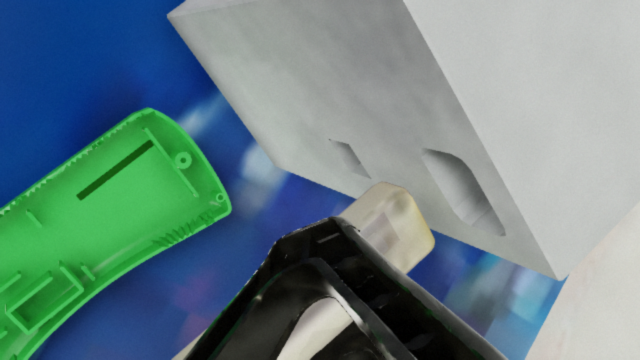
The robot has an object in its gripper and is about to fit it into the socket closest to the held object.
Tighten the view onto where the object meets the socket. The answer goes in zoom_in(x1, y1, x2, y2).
zoom_in(310, 60, 550, 300)
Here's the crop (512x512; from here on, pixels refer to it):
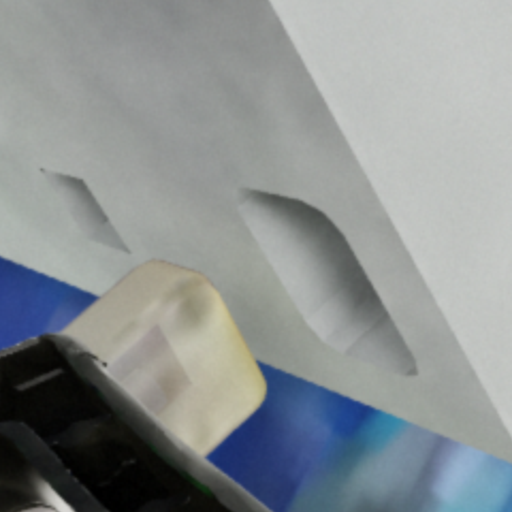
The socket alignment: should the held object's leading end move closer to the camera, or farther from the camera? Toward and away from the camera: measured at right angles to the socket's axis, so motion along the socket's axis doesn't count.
closer
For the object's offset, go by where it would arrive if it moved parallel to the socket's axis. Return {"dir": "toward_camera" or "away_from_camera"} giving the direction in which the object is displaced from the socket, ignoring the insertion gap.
{"dir": "away_from_camera"}
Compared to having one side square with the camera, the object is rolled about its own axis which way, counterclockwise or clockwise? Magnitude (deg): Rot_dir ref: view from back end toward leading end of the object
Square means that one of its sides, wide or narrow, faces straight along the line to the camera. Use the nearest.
34° clockwise
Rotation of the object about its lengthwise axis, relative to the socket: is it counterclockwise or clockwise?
clockwise
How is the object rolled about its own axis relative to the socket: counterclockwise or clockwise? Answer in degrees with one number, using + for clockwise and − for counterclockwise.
3
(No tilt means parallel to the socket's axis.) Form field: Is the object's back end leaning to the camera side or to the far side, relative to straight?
The back end leans 3° to the camera side.
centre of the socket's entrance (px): [323, 281]
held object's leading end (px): [215, 319]
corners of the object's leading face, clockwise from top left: [148, 245], [215, 266], [283, 394], [215, 366]
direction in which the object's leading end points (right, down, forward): [0.73, -0.61, 0.29]
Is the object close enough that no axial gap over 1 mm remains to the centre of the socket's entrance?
no
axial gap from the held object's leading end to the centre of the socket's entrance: 7.1 mm
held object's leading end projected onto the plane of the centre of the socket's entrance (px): [273, 266]
